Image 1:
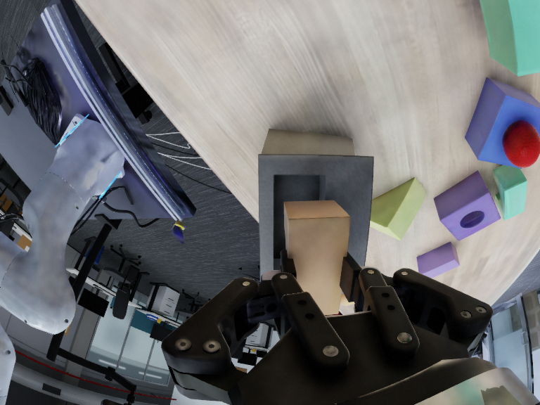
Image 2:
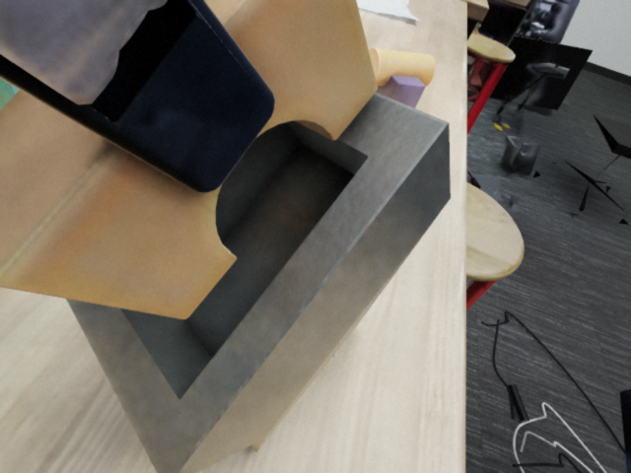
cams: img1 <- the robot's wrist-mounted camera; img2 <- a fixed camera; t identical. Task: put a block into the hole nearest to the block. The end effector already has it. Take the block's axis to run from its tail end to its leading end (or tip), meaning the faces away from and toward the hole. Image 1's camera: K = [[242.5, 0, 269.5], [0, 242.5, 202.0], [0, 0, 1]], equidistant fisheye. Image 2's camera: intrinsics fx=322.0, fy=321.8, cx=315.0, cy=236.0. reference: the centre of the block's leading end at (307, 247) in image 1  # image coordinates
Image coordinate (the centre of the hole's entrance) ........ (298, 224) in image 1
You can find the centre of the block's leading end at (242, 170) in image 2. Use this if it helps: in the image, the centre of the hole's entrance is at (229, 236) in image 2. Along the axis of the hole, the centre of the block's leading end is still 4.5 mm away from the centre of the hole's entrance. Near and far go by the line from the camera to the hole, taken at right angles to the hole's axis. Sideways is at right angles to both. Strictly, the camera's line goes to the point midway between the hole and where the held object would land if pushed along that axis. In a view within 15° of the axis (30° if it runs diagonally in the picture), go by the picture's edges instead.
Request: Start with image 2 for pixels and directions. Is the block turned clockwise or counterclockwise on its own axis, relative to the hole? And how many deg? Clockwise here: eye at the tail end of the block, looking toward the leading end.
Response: Counterclockwise, 1°
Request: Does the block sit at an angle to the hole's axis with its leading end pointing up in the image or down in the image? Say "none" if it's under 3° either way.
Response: Down
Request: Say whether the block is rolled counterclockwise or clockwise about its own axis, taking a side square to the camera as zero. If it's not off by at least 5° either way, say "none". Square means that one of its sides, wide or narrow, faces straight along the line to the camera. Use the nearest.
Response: Counterclockwise
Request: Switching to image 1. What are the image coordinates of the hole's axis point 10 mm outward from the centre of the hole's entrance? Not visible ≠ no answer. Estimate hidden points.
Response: (300, 228)
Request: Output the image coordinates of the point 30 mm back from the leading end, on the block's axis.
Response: (314, 266)
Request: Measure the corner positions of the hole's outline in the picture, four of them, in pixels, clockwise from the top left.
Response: (273, 174), (325, 174), (320, 269), (273, 270)
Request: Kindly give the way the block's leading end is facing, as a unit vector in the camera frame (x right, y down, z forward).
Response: [-0.01, -0.27, 0.96]
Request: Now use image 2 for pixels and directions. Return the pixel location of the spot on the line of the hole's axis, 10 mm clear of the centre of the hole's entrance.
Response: (204, 224)
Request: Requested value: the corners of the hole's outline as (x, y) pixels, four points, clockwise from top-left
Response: (269, 101), (369, 155), (179, 401), (115, 301)
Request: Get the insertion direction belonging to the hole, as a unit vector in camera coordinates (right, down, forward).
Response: [0.38, 0.29, 0.88]
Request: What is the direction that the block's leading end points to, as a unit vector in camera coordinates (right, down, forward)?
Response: [0.34, 0.36, 0.87]
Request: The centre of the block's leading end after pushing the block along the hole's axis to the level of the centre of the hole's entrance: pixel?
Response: (251, 177)
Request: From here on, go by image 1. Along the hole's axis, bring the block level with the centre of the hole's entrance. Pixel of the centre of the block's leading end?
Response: (306, 245)
